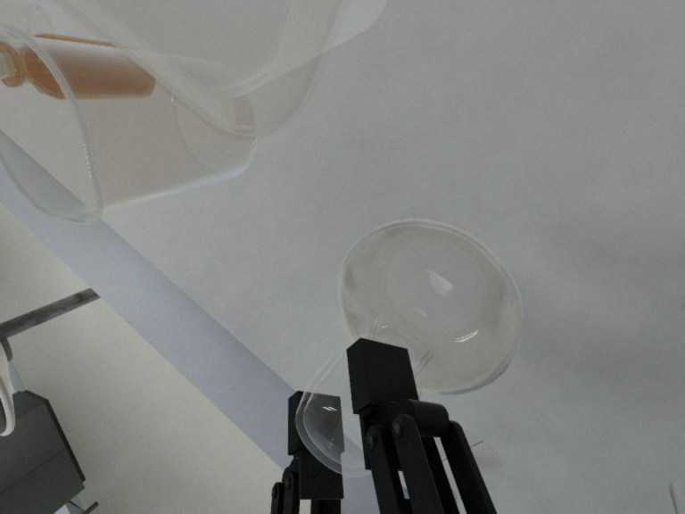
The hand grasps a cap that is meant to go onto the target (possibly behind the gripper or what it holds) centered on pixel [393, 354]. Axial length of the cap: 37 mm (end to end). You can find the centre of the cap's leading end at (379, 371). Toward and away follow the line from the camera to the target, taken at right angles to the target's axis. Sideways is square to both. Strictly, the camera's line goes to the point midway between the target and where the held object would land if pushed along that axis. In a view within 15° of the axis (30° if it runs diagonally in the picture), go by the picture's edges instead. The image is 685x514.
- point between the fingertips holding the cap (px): (343, 378)
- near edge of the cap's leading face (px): (398, 342)
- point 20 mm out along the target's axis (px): (373, 386)
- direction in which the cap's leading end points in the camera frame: [0.49, -0.34, 0.80]
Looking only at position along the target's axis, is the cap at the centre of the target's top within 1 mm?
no
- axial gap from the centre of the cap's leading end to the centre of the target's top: 10.1 mm
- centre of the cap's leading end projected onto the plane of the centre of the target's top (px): (389, 356)
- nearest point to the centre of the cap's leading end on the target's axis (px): (383, 369)
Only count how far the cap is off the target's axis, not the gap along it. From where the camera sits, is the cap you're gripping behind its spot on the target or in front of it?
Behind
